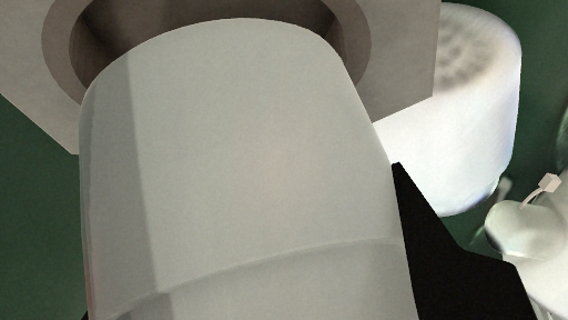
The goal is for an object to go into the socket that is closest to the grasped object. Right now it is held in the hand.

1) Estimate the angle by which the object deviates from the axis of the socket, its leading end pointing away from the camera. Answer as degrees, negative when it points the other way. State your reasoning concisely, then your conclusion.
If it were straight, the object would be seen about 56° from end-on
It's seen about 60° from end-on
Its tail end leans 60 - 56 = 4° away from the camera, so its leading end points towards the camera
=> -4
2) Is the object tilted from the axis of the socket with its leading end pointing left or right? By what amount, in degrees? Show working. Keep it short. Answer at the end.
Leading end at [213, 92]
30 mm back along its center line: [246, 226]
If it were straight, that would be at [216, 227]
The difference has a component of 30.4 px right
At about 5.35 px/mm, that's 30.4 / 5.35 = 5.7 mm
Its tail end leans asin(5.7 / 30) = 11° that way, so its leading end points left
=> Left, 11 degrees
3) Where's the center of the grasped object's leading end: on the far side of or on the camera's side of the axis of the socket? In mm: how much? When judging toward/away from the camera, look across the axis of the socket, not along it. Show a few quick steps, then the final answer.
Leading end at [213, 92], socket at [212, 66]
Gap along the axis ≈ 6.4 mm
Pushed straight in, it lands at [212, 67]
Its miss has a component of 0.2 px away from the camera
Scale that way ≈ 2.79 px/mm
Offset = 0.2 / 2.79 = 0.1 mm
=> Far side, 0.1 mm
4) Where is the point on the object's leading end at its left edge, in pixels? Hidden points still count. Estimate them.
[87, 114]
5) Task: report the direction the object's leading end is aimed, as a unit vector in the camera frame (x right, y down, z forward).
[-0.26, -0.89, 0.37]
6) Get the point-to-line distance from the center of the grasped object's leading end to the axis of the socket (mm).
0.1 mm
